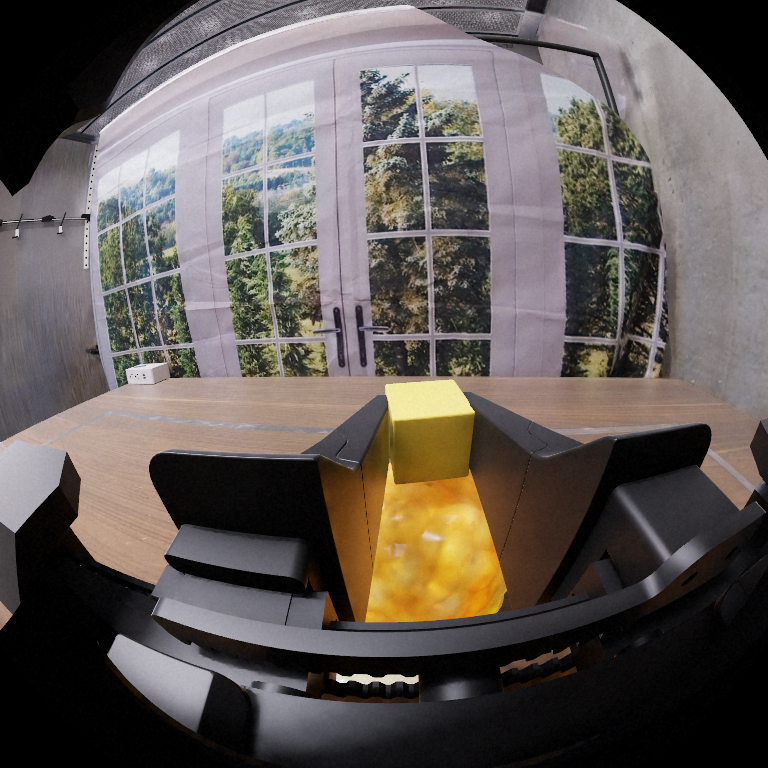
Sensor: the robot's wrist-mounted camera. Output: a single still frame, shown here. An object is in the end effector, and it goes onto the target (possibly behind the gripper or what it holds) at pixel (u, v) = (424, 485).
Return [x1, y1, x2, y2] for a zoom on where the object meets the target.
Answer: [330, 350, 490, 510]
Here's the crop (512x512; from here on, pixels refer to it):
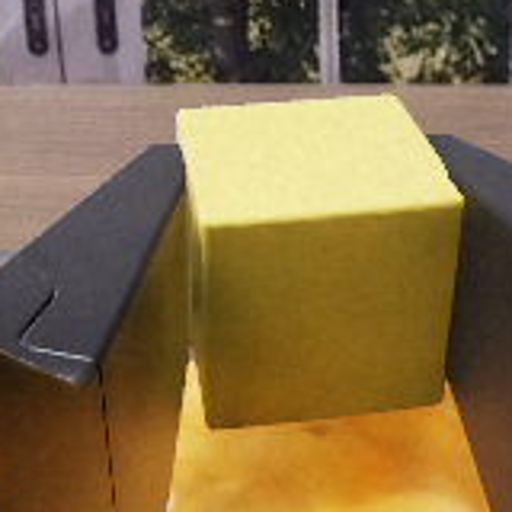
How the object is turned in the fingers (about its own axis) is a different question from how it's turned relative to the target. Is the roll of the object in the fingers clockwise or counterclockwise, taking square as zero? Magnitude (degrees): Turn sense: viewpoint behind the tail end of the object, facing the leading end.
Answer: 5° counterclockwise
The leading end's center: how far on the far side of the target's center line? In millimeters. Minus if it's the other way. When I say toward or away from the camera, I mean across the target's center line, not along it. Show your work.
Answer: Leading end at (305, 349), target at (303, 433)
Gap along the axis ≈ 9.4 mm
Pushed straight on, it lands at (304, 419)
Its miss has a component of 14.1 px farther from the camera
Scale that way ≈ 4.96 px/mm
Offset = 14.1 / 4.96 = 2.8 mm
Answer: 2.8
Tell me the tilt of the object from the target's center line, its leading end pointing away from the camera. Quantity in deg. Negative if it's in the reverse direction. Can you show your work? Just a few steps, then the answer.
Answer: Leading end at (305, 349)
20 mm back along its center line: (310, 190)
If it were straight, that would be at (305, 180)
The difference has a component of 8.8 px closer to the camera
At about 3.57 px/mm, that's 8.8 / 3.57 = 2.5 mm
Its tail end leans asin(2.5 / 20) = 7° that way, so its leading end points farther from the camera
Answer: 7
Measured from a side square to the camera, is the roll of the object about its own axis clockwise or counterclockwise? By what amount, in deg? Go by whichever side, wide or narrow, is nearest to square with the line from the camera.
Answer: 12° counterclockwise
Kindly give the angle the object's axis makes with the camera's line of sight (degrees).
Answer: 53
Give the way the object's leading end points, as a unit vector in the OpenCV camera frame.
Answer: [0.04, 0.91, 0.40]
